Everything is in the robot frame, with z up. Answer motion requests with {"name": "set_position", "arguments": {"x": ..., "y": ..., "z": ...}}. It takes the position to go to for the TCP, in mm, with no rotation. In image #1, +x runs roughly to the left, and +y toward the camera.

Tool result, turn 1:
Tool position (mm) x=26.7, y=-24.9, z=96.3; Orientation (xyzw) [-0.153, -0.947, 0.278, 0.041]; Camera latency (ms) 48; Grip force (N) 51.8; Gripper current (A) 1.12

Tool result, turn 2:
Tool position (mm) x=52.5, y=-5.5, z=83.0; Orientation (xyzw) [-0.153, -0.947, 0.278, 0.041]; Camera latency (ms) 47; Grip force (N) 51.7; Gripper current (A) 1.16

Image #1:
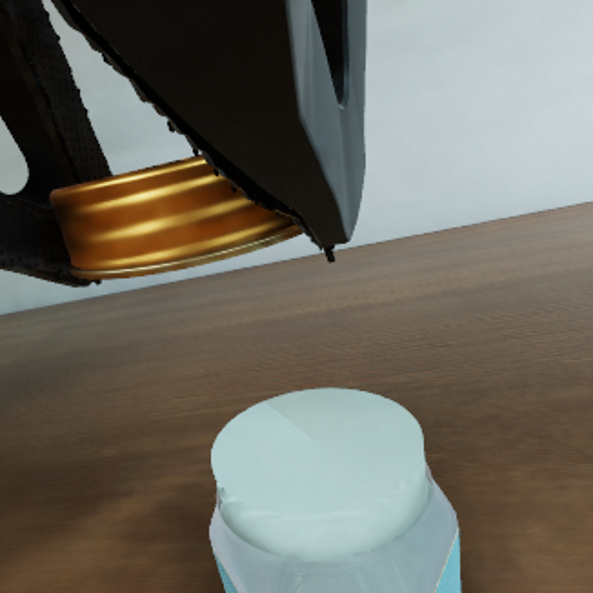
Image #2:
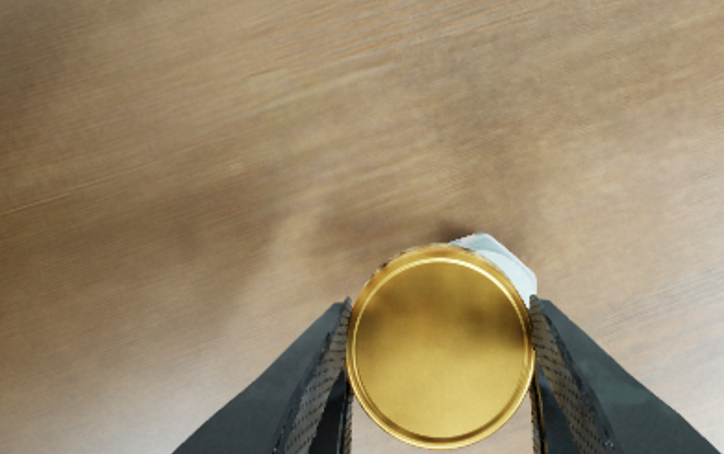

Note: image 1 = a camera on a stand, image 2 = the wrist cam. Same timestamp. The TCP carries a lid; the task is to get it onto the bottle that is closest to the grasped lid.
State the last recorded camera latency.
47 ms
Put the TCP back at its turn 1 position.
{"name": "set_position", "arguments": {"x": 26.7, "y": -24.9, "z": 96.3}}
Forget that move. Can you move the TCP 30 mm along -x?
{"name": "set_position", "arguments": {"x": 22.5, "y": -5.5, "z": 83.0}}
